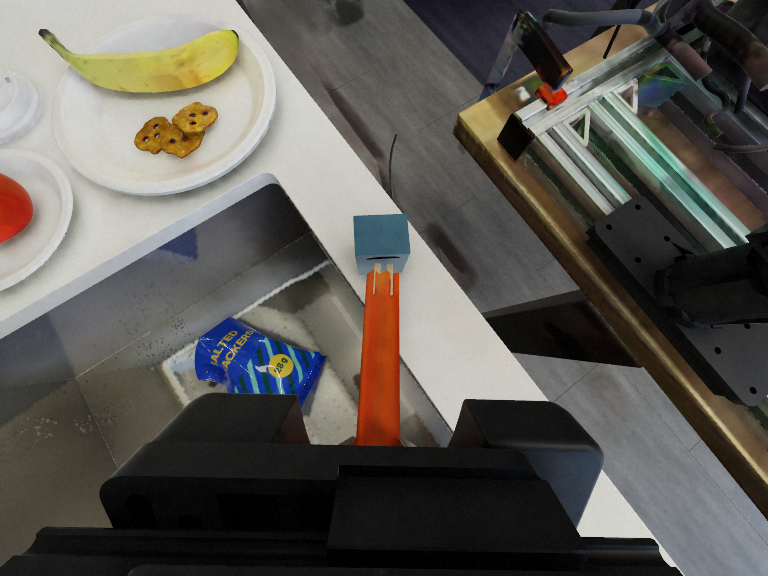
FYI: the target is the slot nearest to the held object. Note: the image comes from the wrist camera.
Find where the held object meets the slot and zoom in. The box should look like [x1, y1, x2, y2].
[290, 240, 440, 390]
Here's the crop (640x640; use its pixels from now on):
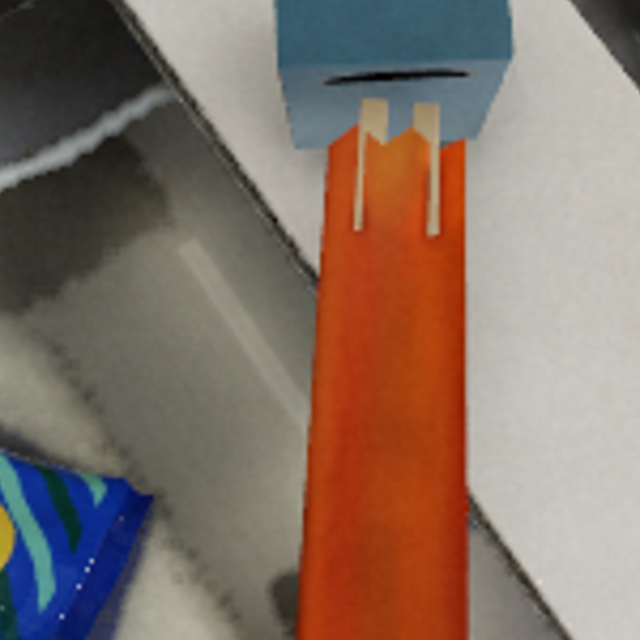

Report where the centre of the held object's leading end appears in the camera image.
(400, 105)

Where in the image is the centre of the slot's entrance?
(397, 76)

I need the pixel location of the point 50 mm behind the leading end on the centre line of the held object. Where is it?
(391, 355)

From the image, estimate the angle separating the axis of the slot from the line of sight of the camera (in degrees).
72°

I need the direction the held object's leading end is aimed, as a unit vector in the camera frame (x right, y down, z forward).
[0.03, -0.88, 0.47]

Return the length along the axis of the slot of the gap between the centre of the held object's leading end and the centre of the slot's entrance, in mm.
4.6 mm

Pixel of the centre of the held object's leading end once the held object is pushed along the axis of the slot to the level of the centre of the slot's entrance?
(398, 82)

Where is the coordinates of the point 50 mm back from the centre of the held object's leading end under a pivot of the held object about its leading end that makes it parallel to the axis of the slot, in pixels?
(419, 371)

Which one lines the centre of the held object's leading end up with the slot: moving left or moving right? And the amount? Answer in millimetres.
Left, 0.2 mm

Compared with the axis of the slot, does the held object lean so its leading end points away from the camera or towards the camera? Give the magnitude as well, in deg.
Away, 17°

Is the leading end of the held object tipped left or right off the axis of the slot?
Right

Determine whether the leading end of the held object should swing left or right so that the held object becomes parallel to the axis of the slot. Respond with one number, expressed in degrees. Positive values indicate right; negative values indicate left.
-5

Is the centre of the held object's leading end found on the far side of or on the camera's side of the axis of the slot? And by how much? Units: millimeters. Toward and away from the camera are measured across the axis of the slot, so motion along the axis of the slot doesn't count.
Unclear from this view: somewhere between 3.0 mm to the camera's side and 8.0 mm to the far side. I'd look again from closer, or from another side.
